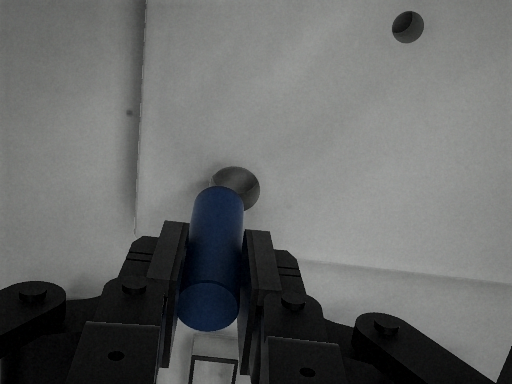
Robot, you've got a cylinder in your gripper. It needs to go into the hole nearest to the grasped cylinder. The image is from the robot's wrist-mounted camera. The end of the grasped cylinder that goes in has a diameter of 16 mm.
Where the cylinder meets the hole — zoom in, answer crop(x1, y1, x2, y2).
crop(80, 130, 320, 370)
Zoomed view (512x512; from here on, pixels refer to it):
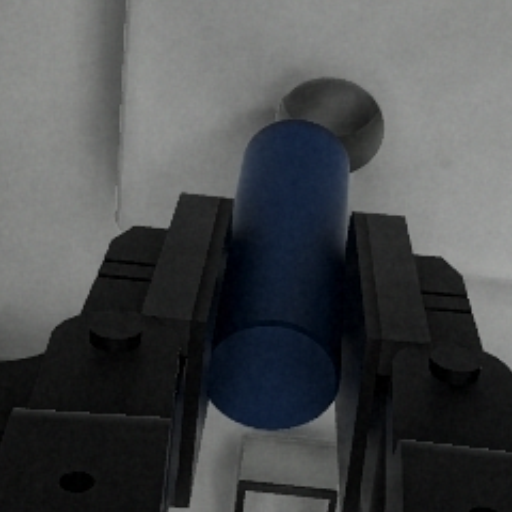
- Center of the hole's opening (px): (329,128)
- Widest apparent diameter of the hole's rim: 109 px
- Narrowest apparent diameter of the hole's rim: 96 px
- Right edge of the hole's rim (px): (383,133)
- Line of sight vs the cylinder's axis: 30 degrees
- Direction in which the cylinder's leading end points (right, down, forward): [0.00, -0.47, 0.88]
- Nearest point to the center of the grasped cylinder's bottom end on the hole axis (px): (327,153)
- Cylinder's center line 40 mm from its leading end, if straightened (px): (277,321)

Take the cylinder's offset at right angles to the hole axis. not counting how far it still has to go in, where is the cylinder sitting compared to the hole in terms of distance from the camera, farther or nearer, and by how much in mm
farther, 2.5 mm

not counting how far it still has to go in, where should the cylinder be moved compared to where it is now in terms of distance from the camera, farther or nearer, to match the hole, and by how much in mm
nearer, 2.5 mm

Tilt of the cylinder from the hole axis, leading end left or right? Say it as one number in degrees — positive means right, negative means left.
0

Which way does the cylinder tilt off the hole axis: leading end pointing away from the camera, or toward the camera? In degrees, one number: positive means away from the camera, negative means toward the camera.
-1

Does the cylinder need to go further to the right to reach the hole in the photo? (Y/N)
Y
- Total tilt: 1 degree
